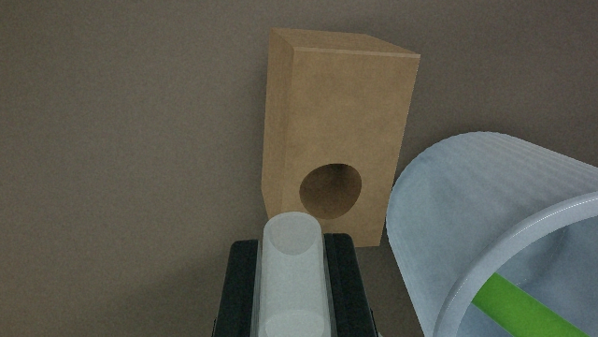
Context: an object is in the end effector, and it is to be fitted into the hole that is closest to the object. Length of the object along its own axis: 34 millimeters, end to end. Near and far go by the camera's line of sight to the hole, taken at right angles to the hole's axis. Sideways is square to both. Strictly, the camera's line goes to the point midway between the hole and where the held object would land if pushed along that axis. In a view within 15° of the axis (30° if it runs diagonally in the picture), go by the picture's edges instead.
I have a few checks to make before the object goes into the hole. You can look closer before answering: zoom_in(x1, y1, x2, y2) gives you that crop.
zoom_in(160, 37, 460, 337)
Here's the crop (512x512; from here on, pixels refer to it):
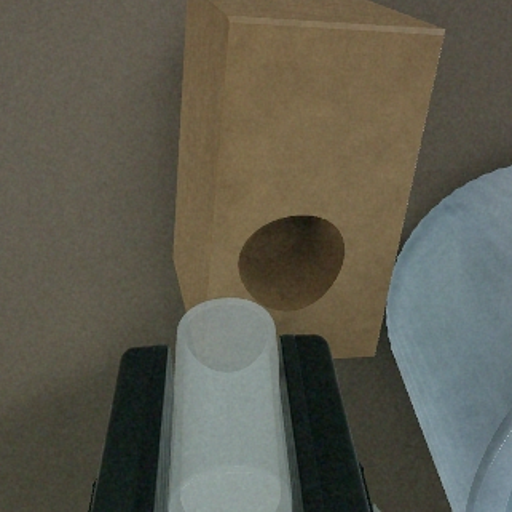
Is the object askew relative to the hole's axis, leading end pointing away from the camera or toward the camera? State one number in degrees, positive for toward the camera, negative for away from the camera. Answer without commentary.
-4
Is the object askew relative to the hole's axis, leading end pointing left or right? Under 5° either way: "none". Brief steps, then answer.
Leading end at [226, 337]
30 mm back along its center line: [230, 485]
If it were straight, that would be at [273, 482]
The difference has a component of 40.0 px left
At about 8.3 px/mm, that's 40.0 / 8.3 = 4.8 mm
Its tail end leans asin(4.8 / 30) = 9° that way, so its leading end points right
Answer: Right
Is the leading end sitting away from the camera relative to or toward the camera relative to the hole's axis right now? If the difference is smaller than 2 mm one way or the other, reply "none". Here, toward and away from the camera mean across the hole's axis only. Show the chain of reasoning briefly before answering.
Leading end at [226, 337], hole at [292, 263]
Gap along the axis ≈ 2.6 mm
Pushed straight in, it lands at [223, 328]
Its miss has a component of 31.8 px away from the camera
Scale that way ≈ 5.09 px/mm
Offset = 31.8 / 5.09 = 6.2 mm
Answer: Away
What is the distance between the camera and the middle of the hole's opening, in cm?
10.7 cm
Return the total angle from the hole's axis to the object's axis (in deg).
10°
